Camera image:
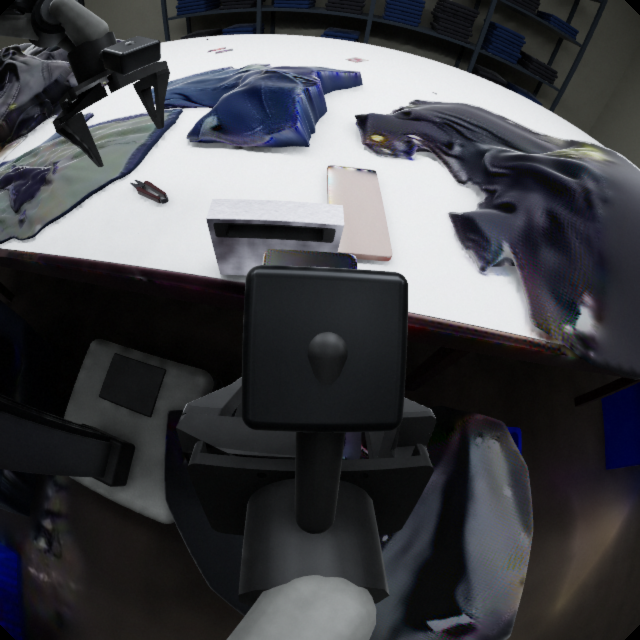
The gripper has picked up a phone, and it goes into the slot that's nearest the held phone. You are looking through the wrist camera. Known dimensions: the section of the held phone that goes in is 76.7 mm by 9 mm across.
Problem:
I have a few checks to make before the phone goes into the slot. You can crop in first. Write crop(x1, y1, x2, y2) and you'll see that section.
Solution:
crop(140, 60, 450, 370)
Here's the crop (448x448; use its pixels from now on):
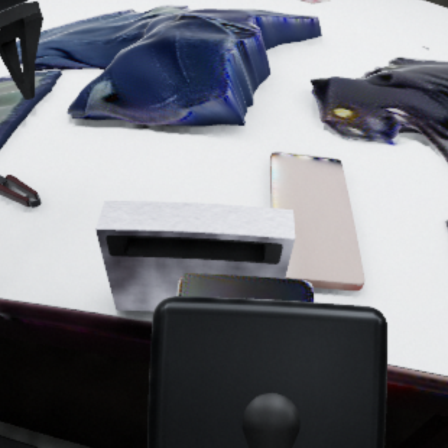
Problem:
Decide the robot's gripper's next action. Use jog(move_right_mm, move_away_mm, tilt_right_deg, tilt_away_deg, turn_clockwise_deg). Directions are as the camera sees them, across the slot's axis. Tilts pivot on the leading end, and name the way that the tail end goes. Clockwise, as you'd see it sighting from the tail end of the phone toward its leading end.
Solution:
jog(-31.6, -9.3, 0, -7, 1)
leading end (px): (246,279)
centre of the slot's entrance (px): (193,248)
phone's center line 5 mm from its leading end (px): (246,286)
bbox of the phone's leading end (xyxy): [183, 271, 310, 287]
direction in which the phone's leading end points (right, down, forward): [0.02, -0.94, 0.34]
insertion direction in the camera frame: [0.00, -0.89, 0.45]
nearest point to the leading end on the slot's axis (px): (191,265)
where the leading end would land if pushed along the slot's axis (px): (246,262)
